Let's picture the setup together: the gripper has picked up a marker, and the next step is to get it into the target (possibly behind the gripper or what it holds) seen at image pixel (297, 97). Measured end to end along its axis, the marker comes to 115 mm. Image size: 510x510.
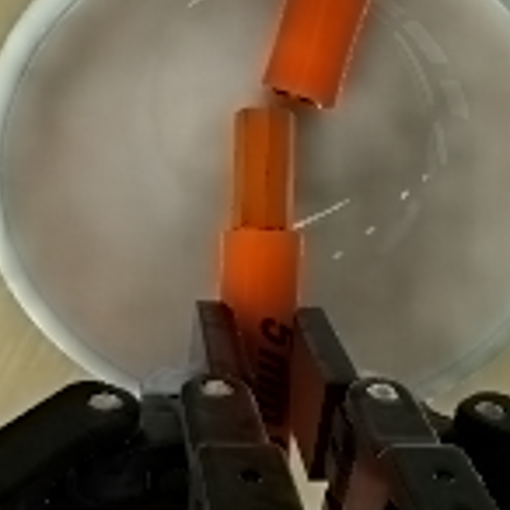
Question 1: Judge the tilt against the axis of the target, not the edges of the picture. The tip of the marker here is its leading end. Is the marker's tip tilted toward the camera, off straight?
No.

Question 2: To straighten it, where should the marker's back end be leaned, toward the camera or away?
It should be leaned away from the camera.

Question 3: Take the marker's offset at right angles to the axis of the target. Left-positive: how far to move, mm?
-6 mm

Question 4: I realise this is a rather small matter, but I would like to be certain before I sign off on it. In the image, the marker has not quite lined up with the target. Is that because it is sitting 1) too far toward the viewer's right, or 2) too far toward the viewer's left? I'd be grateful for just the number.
2

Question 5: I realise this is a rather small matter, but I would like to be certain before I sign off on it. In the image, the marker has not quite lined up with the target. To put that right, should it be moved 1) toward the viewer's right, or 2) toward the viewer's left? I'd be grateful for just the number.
1

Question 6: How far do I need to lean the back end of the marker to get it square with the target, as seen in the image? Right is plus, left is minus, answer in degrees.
-15°

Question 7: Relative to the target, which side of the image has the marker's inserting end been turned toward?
Left

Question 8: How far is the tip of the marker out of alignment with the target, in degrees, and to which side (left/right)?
15 degrees, left
